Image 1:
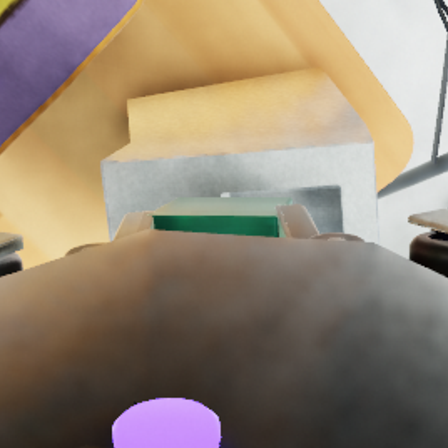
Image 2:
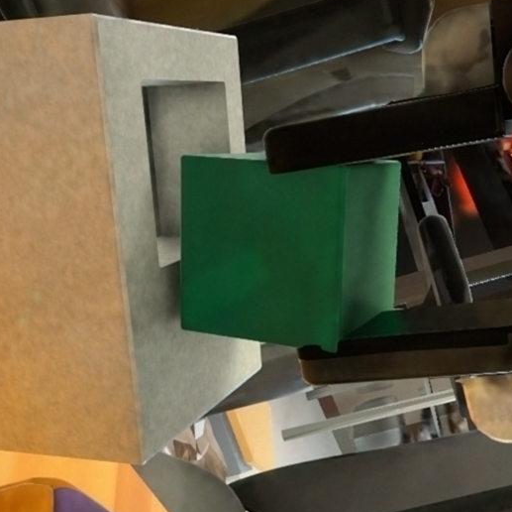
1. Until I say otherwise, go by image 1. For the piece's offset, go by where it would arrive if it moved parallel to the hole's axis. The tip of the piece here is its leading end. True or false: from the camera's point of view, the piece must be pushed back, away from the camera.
False

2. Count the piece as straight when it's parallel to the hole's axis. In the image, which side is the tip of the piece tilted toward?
Right

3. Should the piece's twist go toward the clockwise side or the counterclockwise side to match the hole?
counterclockwise

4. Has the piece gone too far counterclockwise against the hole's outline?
No

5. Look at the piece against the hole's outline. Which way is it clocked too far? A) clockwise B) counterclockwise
A

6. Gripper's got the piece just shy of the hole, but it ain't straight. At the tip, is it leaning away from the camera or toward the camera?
Away

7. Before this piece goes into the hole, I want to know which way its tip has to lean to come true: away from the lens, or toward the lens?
Toward the lens

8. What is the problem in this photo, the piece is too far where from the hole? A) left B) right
A

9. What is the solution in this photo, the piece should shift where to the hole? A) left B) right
B

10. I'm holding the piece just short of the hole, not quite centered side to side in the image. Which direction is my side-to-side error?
Leftward.
